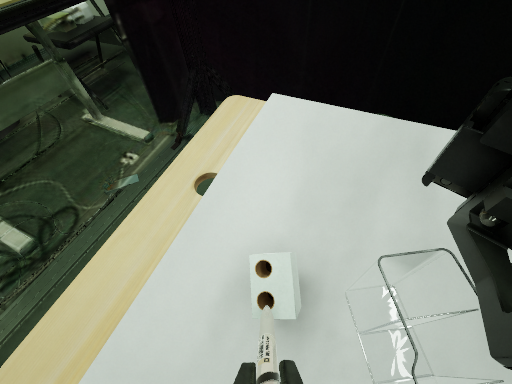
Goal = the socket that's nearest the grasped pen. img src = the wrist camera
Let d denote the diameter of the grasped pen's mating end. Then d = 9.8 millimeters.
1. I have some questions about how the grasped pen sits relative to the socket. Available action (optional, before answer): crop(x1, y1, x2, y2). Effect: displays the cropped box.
crop(220, 250, 320, 350)
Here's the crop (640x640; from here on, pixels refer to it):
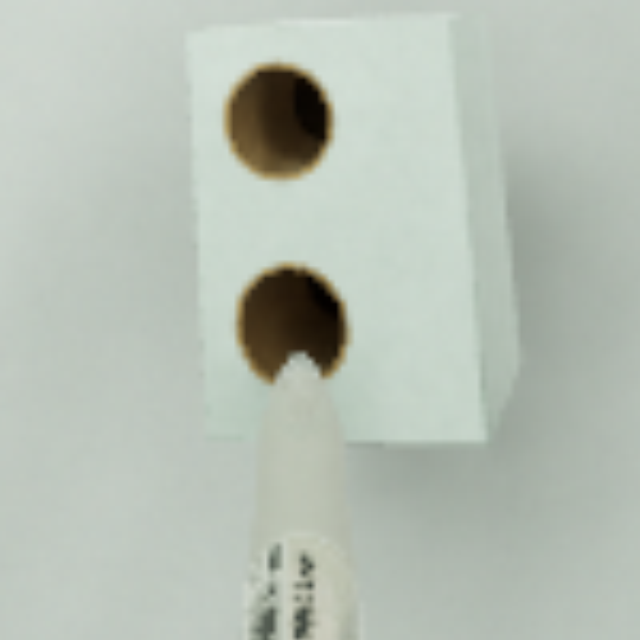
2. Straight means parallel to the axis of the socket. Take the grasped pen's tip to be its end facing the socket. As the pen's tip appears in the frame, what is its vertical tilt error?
Tip tilted up
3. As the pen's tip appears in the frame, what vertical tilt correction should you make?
Tip tilted down
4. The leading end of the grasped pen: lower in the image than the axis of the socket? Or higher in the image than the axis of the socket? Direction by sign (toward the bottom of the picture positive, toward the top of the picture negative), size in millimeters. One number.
4.3
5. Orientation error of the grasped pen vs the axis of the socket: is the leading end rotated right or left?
Left
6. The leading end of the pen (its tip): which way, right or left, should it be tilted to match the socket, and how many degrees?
Right, 13°
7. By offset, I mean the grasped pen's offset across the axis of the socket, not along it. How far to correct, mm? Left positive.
1.8 mm
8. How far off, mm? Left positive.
-1.8 mm
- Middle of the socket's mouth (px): (291, 326)
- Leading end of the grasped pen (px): (300, 367)
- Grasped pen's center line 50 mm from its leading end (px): (302, 559)
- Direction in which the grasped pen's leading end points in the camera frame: [0.04, 0.11, 0.99]
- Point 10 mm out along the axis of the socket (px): (273, 343)
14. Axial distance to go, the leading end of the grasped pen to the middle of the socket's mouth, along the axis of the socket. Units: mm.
Can't tell exactly from this far: roughly 0 to 21 mm. A closer look would settle it.
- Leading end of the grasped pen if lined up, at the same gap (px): (286, 331)
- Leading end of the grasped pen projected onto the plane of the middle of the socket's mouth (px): (305, 362)
